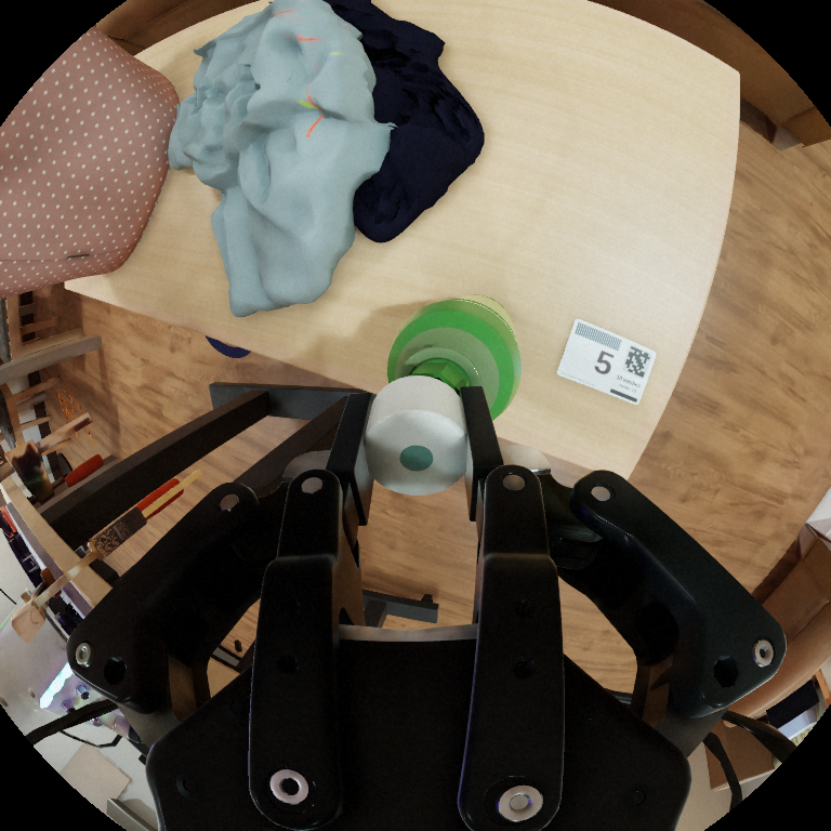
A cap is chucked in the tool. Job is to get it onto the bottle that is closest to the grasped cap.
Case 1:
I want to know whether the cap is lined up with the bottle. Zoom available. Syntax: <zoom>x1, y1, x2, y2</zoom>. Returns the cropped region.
<zoom>330, 330, 490, 490</zoom>
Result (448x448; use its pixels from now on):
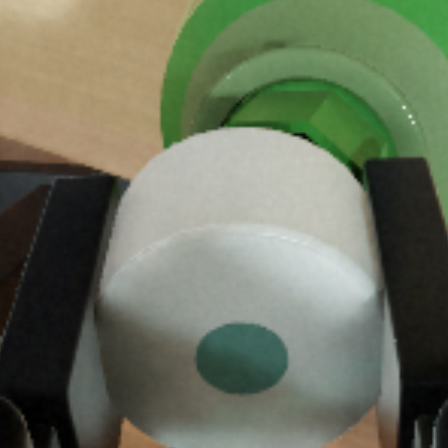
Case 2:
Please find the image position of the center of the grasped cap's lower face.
[245, 242]
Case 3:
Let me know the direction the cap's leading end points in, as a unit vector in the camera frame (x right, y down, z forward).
[0.02, -0.54, 0.84]
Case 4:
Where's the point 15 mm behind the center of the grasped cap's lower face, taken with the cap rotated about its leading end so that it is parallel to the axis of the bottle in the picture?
[209, 296]
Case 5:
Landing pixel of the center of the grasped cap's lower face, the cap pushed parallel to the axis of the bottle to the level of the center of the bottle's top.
[255, 227]
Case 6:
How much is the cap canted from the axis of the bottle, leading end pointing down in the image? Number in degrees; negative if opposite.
-11
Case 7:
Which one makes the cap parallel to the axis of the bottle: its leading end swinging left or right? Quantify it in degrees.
13° right
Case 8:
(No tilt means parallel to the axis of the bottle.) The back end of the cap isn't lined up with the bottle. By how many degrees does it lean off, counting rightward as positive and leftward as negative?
+13°
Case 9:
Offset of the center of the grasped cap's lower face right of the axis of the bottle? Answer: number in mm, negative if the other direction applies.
-2.4
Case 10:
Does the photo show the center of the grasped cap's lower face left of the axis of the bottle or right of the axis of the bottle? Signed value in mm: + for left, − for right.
+2.4
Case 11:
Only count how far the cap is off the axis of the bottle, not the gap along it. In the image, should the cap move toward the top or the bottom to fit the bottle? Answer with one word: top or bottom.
top
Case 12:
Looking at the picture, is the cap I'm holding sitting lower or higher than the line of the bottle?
lower
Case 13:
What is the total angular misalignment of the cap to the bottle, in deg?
17
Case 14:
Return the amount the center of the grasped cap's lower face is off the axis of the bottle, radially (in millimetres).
2.8
